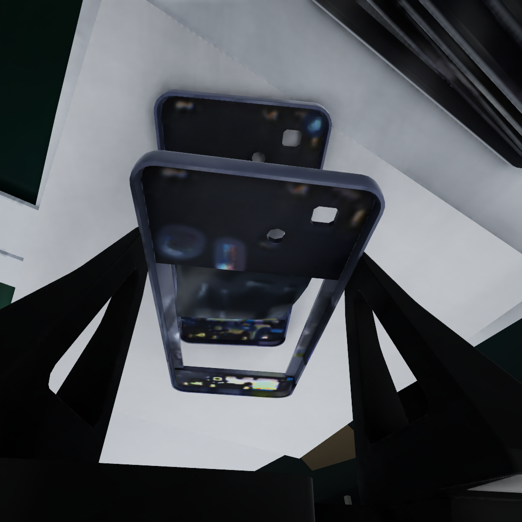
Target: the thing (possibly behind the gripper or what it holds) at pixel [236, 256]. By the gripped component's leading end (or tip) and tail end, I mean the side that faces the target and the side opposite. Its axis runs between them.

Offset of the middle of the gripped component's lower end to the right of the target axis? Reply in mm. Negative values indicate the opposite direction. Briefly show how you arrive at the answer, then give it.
Leading end at (242, 316), target at (236, 256)
Gap along the axis ≈ 40.3 mm
Pushed straight on, it lands at (244, 264)
Its miss has a component of 8.2 px to the right
Scale that way ≈ 1.72 px/mm
Offset = 8.2 / 1.72 = 4.8 mm
Answer: 4.8
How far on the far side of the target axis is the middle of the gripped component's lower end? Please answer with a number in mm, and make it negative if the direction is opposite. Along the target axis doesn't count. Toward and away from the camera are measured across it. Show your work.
Leading end at (242, 316), target at (236, 256)
Gap along the axis ≈ 40.3 mm
Pushed straight on, it lands at (244, 264)
Its miss has a component of 7.2 px further from the camera
Scale that way ≈ 1.36 px/mm
Offset = 7.2 / 1.36 = 5.3 mm
Answer: 5.3
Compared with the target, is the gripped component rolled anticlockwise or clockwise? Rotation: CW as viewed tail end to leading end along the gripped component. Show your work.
Across its leading end, its midline runs from (161, 309) to (320, 322)
Matched to the target, that would run from (162, 311) to (320, 321)
So it's rolled about 2° clockwise
Answer: Clockwise
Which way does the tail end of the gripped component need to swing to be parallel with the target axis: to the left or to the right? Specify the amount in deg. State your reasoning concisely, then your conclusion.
Leading end at (242, 316)
10 mm back along its center line: (241, 334)
If it were straight, that would be at (241, 332)
The difference has a component of 0.5 px to the left
At about 2.17 px/mm, that's 0.5 / 2.17 = 0.2 mm
Its tail end leans asin(0.2 / 10) = 1° that way, so its leading end points to the right
Answer: Right, 1°
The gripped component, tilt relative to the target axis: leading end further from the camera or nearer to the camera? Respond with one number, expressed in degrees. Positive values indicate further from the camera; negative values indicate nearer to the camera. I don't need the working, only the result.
-8
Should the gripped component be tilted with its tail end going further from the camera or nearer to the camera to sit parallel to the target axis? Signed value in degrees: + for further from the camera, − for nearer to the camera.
-8
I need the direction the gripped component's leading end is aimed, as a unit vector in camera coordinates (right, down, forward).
[0.02, -0.72, 0.69]
